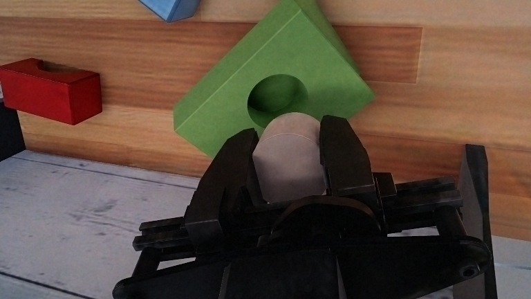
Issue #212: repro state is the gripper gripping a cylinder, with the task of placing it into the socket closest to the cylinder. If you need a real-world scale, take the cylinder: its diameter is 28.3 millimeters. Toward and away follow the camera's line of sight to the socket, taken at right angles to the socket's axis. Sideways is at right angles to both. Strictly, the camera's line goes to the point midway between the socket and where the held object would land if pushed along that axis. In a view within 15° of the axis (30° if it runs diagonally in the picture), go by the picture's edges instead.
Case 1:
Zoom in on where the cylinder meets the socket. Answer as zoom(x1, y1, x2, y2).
zoom(210, 50, 390, 230)
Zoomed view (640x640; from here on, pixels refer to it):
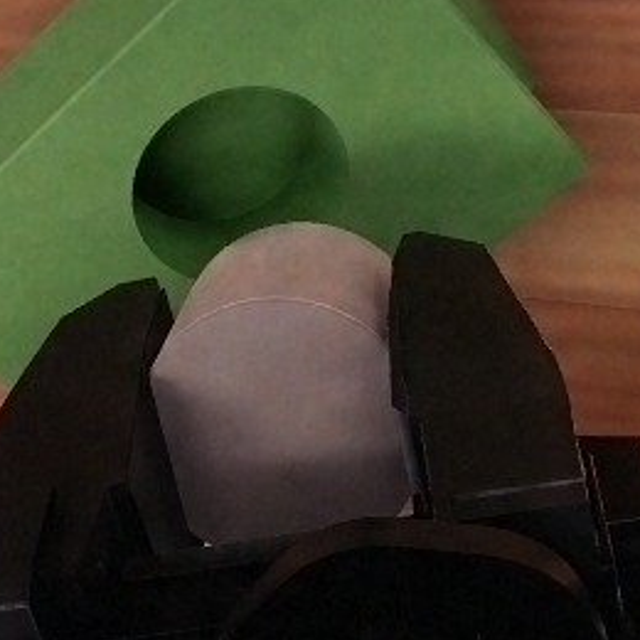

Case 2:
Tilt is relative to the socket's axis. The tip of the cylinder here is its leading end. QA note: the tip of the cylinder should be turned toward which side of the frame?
Left

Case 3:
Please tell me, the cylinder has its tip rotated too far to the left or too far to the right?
Too far to the right.

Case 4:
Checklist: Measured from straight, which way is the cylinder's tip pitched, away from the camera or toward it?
The tip is pitched 22° away from the camera.

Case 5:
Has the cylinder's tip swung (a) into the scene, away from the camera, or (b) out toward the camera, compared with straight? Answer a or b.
a

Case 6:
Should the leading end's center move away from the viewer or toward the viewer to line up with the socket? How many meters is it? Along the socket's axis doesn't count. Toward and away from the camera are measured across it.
0.0024 m toward

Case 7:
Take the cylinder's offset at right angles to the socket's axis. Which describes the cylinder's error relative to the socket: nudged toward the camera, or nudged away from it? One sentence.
It's nudged away from the camera.
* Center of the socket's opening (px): (242, 189)
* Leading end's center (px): (303, 340)
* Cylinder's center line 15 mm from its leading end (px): (292, 385)
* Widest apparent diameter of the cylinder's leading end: 246 px
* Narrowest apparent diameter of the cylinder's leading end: 230 px
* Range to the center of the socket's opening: 20.1 cm
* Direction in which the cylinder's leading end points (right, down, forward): [0.14, -0.33, 0.93]
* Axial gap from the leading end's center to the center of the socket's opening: 0.0321 m
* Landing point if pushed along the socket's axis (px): (242, 206)
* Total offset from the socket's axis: 0.0026 m
